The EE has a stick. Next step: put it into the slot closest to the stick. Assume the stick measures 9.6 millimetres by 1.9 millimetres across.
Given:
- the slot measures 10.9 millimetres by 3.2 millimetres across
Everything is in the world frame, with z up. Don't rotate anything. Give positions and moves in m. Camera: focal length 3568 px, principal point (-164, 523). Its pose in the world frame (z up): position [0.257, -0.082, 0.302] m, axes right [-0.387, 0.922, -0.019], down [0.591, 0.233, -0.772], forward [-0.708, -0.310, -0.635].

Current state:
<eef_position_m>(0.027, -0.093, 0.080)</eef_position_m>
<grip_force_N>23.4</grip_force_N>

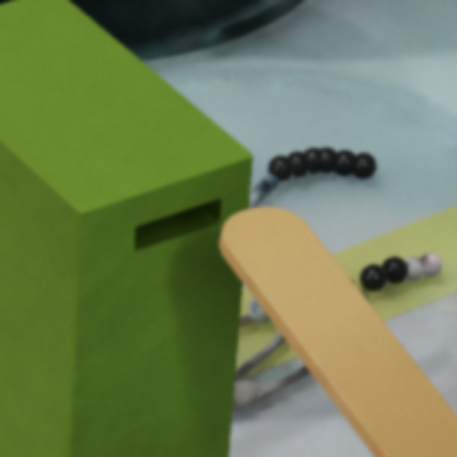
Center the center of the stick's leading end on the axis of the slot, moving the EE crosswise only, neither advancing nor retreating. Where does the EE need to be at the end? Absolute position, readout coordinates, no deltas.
(0.026, -0.092, 0.070)
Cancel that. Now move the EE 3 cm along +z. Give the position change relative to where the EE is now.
(0.000, 0.000, 0.030)
